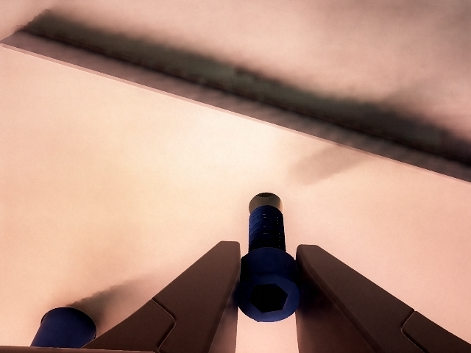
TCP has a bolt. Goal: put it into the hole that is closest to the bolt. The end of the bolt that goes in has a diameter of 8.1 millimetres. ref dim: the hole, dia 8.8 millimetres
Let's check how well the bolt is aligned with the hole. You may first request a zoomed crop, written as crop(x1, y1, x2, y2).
crop(150, 130, 340, 320)
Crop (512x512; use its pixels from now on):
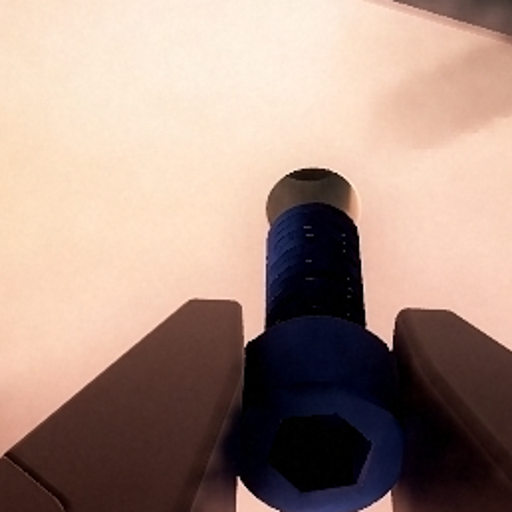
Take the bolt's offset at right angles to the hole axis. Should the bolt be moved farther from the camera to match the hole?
Yes
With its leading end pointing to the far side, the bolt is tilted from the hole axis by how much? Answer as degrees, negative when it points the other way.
-1.2
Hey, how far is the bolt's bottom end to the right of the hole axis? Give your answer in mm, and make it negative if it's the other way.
-0.2
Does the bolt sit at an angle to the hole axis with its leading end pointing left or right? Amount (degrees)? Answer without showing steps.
right, 0.8°
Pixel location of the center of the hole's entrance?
(312, 209)
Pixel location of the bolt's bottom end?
(312, 238)
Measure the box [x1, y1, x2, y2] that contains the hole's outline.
[267, 169, 358, 248]
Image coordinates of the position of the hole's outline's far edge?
(315, 248)
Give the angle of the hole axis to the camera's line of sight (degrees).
29.7°
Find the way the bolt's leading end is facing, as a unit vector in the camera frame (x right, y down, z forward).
[0.03, -0.46, 0.89]
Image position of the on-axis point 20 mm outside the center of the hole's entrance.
(319, 324)
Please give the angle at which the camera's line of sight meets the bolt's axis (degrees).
32.1°
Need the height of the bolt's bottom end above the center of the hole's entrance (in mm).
14.6 mm
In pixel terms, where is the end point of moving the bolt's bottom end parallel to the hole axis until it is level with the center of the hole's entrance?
(308, 160)
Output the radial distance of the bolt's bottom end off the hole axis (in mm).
5.4 mm
